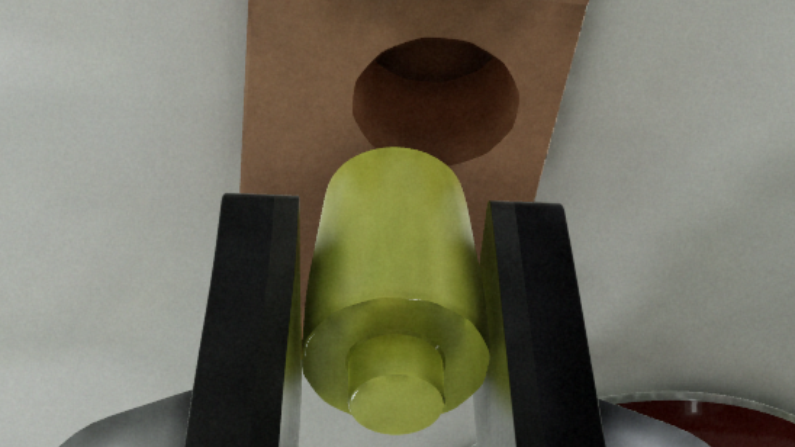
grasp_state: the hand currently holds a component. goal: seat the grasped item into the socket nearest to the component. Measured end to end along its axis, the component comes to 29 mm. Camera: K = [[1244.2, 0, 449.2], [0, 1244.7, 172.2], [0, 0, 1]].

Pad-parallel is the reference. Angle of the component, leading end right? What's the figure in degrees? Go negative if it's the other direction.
0
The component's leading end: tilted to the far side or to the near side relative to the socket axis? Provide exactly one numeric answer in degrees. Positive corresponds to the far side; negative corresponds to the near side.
+4
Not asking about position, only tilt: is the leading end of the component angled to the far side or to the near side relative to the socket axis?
far side
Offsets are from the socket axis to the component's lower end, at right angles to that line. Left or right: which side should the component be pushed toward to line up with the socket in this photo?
right
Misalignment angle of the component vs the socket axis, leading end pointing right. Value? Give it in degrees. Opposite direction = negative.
0
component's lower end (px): (394, 199)
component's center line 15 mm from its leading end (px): (395, 297)
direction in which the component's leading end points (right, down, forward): [-0.04, -0.64, 0.77]
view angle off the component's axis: 41 degrees
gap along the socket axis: 16.4 mm
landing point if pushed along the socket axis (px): (394, 103)
